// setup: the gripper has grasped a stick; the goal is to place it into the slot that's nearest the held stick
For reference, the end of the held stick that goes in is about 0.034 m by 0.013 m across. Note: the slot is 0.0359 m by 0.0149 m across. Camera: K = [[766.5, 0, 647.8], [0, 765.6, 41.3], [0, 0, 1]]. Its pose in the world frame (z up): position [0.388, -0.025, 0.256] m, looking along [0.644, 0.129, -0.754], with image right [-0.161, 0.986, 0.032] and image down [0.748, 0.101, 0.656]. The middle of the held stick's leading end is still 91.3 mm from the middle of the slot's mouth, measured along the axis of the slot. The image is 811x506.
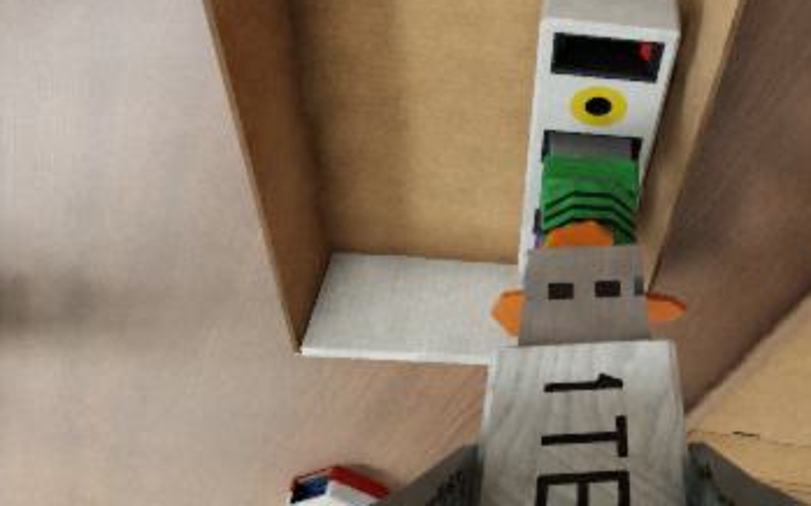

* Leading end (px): (584, 259)
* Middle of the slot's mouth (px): (606, 58)
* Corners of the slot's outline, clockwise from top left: (558, 35), (659, 46), (652, 79), (555, 70)
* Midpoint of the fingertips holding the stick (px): (584, 471)
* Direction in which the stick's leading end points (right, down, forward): [-0.07, -0.48, 0.87]
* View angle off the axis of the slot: 42°
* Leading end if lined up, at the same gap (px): (604, 261)
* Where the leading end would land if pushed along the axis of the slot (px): (592, 56)

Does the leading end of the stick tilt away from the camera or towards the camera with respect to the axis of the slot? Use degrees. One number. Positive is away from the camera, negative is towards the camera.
12

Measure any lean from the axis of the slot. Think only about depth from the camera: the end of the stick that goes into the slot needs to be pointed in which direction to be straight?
Toward the camera

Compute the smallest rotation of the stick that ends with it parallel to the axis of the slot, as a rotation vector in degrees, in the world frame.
[0, 12, 0]

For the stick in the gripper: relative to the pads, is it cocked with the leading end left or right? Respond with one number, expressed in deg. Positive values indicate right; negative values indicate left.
0

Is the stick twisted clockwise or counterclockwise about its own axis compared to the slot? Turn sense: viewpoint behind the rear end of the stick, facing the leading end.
Counterclockwise

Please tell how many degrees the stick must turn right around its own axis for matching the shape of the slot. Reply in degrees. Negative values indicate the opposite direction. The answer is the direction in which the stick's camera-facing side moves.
8

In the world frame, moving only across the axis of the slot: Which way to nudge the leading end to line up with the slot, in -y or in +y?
+y

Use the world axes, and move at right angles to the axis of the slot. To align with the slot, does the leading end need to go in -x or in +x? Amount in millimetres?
0.1 mm +x

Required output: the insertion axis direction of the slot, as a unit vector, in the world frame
[0.00, 0.00, -1.00]

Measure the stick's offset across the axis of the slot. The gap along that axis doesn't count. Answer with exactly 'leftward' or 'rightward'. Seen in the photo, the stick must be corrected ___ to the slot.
rightward
